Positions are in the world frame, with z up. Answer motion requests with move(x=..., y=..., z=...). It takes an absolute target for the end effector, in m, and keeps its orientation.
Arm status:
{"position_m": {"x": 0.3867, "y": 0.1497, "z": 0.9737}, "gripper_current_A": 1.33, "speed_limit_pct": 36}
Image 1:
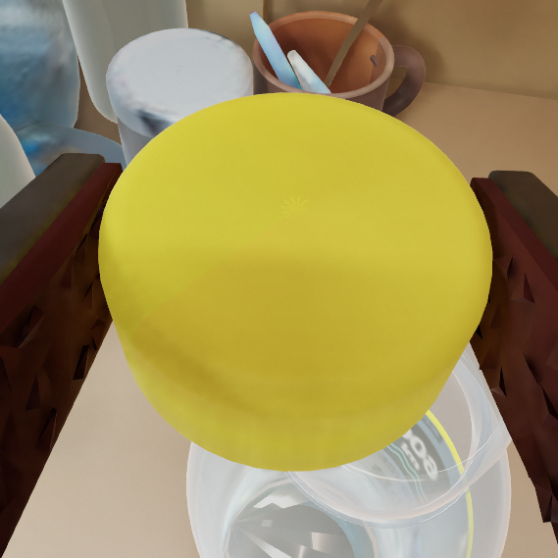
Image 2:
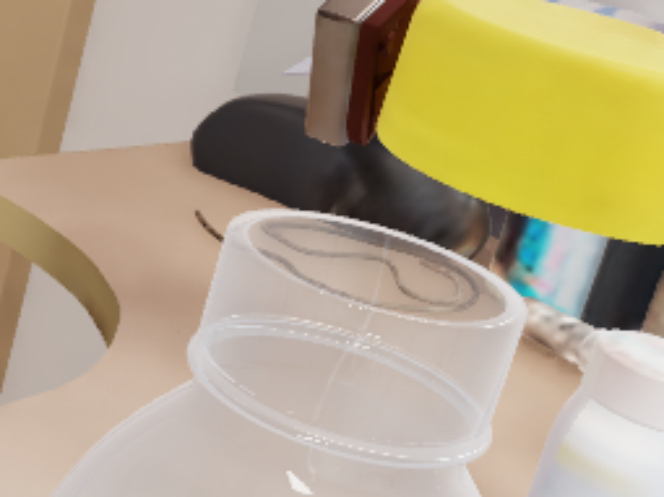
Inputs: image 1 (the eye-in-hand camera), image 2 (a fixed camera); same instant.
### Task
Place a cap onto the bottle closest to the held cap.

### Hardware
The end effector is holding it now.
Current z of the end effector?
0.9737
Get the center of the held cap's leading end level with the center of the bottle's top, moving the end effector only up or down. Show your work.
Now at {"x": 0.3867, "y": 0.1497, "z": 0.9737}
Move by {"x": 0.0000, "y": 0.0000, "z": -0.0171}
x: 0.3867 + 0.0000 = 0.3867
y: 0.1497 + 0.0000 = 0.1497
z: 0.9737 - 0.0171 = 0.9566
=> move(x=0.3867, y=0.1497, z=0.9566)
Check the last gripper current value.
1.33 A
